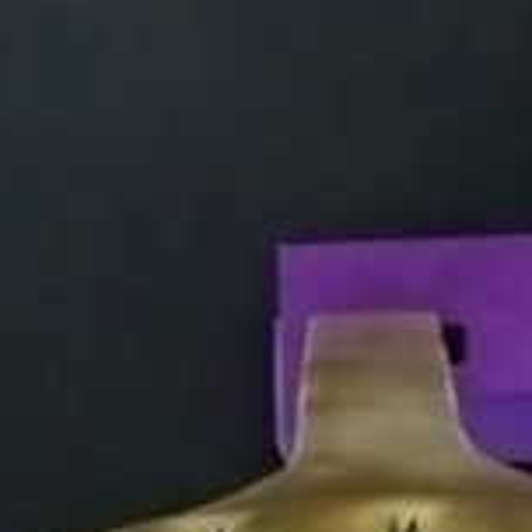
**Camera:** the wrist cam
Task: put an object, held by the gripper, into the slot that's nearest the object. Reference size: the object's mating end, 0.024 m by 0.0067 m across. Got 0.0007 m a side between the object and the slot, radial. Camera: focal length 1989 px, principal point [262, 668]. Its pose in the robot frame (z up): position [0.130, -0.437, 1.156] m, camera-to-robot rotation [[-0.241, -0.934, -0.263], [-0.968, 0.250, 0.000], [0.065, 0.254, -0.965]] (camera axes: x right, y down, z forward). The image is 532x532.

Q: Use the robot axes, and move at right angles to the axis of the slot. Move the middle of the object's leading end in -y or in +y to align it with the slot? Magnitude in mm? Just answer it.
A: -y, 5 mm
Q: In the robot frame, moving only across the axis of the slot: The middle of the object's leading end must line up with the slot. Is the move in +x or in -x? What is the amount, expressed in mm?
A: -x, 3 mm
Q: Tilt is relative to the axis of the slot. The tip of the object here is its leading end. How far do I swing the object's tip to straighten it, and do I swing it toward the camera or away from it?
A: 24°, toward the camera
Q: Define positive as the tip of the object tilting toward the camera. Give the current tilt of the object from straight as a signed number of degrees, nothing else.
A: -24
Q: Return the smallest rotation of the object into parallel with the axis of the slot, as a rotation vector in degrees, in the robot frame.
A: [5, 23, -2]
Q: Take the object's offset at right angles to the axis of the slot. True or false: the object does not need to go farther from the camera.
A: True
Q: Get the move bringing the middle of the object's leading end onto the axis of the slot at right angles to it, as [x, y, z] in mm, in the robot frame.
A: [-3.3, -4.8, 1.6]
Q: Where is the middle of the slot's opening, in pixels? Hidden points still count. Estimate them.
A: [401, 346]
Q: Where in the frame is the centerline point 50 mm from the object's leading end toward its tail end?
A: [377, 349]
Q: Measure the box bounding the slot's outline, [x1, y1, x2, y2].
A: [333, 323, 469, 369]
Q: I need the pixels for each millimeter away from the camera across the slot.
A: 5.1
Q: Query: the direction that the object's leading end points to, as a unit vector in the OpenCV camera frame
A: [0.03, -0.23, 0.97]
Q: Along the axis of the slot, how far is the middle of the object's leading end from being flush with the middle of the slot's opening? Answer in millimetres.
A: 3 mm
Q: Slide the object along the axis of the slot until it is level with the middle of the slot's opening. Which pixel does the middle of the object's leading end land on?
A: [371, 335]
